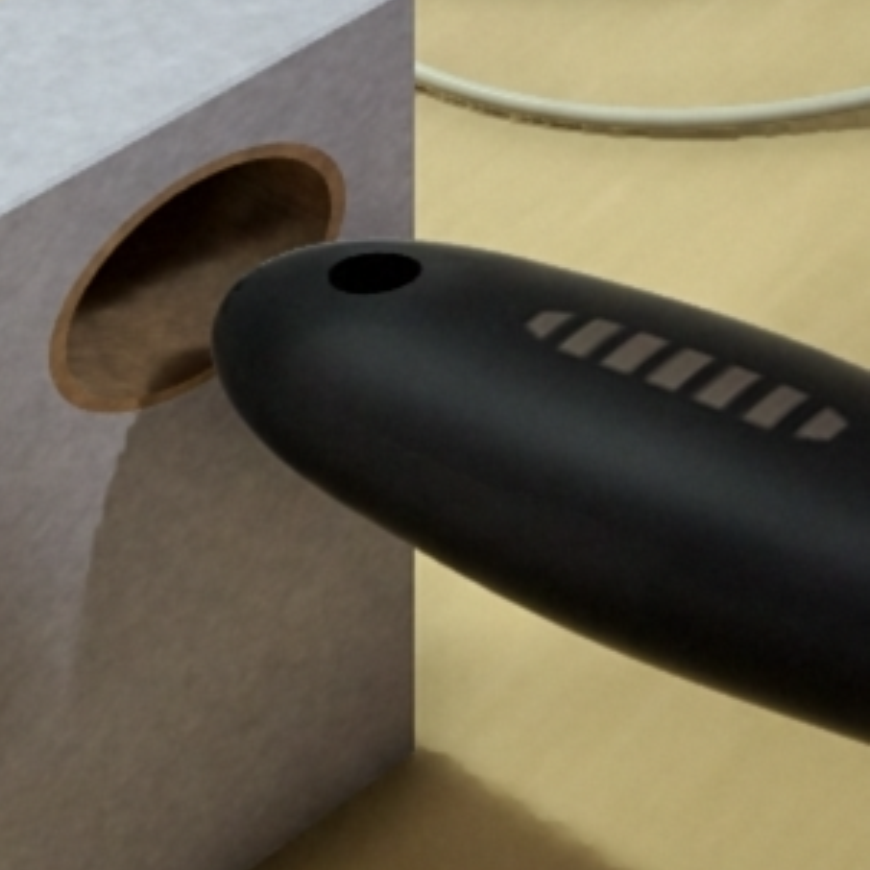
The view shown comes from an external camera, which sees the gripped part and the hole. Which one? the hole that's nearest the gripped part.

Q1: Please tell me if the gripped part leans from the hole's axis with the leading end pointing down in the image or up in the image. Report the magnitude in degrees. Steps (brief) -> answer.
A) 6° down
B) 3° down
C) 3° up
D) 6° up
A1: Leading end at [238, 297]
50 mm back along its center line: [786, 521]
If it were straight, that would be at [741, 581]
The difference has a component of 74.8 px up in the image
At about 14.9 px/mm, that's 74.8 / 14.9 = 5.0 mm
Its rear end leans asin(5.0 / 50) = 6° that way, so its leading end points down in the image
So: A

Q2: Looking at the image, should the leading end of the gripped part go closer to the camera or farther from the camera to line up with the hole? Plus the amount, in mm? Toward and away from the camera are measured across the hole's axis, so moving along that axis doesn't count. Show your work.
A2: Leading end at [238, 297], hole at [202, 278]
Gap along the axis ≈ 3.7 mm
Pushed straight in, it lands at [206, 279]
Its miss has a component of 4.2 px farther from the camera
Scale that way ≈ 7.68 px/mm
Offset = 4.2 / 7.68 = 0.5 mm
So: Closer, 0.5 mm

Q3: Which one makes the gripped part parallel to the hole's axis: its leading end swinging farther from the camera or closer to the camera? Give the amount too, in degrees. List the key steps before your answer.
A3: If it were straight, the gripped part would be seen about 52° from end-on
It's seen about 54° from end-on
Its rear end leans 54 - 52 = 2° farther from the camera, so its leading end points closer to the camera
So: Farther, 2°
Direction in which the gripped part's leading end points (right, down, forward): [-0.68, -0.40, 0.61]
